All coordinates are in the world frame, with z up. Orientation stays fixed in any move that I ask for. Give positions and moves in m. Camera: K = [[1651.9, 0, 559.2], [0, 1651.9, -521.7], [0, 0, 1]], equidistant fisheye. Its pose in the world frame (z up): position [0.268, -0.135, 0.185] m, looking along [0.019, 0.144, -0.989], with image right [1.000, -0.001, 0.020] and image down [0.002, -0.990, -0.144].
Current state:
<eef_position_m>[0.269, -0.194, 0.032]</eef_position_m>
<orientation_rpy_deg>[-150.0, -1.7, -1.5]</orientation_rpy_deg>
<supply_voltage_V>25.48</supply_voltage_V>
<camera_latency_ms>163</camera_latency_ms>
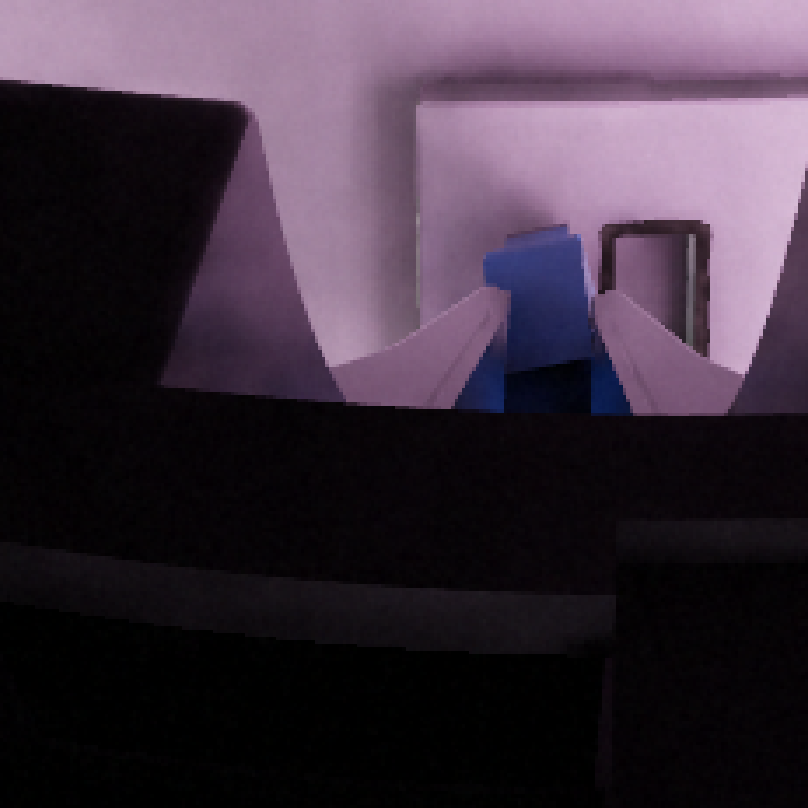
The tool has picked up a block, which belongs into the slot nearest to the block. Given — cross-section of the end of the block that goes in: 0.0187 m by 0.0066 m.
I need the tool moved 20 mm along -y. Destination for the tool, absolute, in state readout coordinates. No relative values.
[0.269, -0.214, 0.032]
